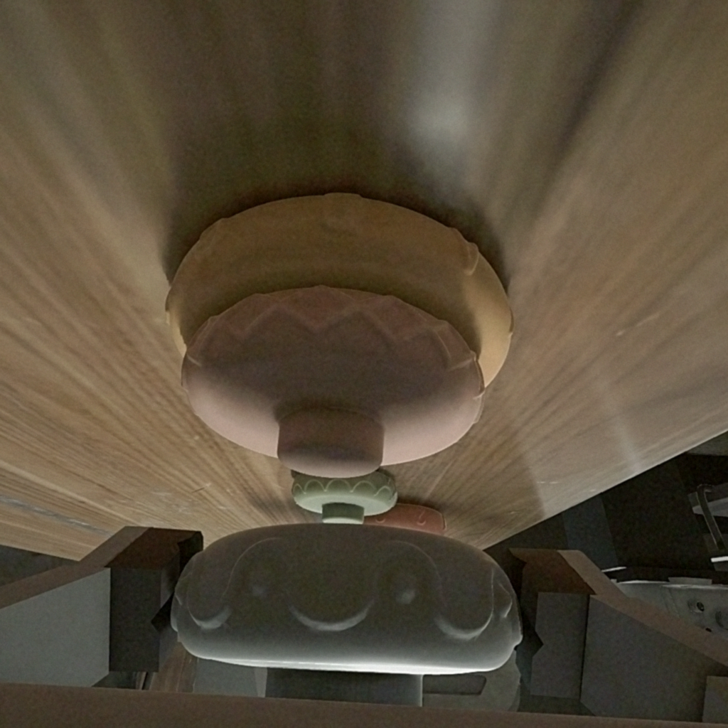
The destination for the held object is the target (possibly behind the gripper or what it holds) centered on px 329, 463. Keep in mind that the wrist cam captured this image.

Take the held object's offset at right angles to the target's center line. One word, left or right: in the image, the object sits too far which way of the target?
right
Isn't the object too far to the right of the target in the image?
Yes
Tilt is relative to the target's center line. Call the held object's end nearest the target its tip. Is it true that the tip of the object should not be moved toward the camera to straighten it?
No
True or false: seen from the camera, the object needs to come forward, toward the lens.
False
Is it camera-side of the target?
Yes.
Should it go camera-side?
No.
